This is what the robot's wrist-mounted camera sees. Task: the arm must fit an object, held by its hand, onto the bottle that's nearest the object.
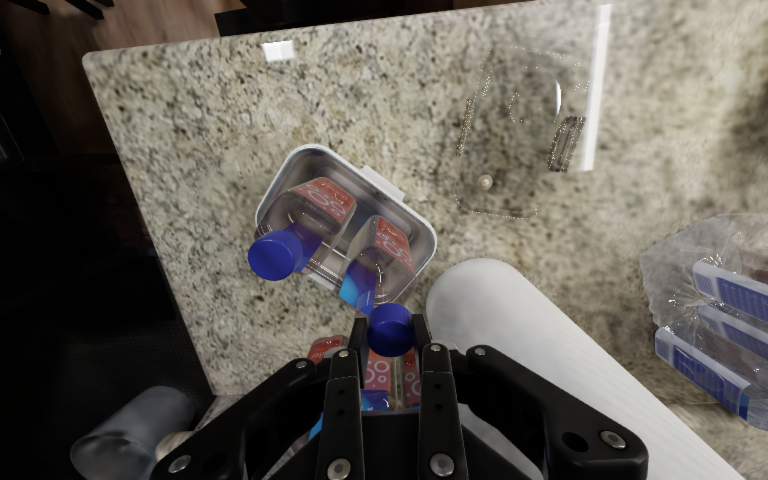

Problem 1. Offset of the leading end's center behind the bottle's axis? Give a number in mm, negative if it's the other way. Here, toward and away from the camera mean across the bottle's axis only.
-4
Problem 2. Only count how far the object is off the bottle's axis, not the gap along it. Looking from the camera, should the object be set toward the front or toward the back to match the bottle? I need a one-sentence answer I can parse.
It should be set toward the back.
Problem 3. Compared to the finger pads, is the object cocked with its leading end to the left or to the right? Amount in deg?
right, 0.1°
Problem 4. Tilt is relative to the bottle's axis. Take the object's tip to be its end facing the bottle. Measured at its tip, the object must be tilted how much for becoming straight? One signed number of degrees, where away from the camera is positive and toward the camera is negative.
+3.6°
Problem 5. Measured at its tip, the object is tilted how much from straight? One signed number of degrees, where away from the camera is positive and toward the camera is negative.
-3.6°
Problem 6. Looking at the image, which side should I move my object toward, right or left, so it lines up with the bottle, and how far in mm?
Left, 12 mm
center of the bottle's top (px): [372, 321]
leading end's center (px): [390, 322]
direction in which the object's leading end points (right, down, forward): [0.00, -0.38, 0.92]
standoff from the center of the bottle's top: 6 mm
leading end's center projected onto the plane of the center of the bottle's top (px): [390, 316]
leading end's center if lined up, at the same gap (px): [371, 326]
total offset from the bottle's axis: 13 mm
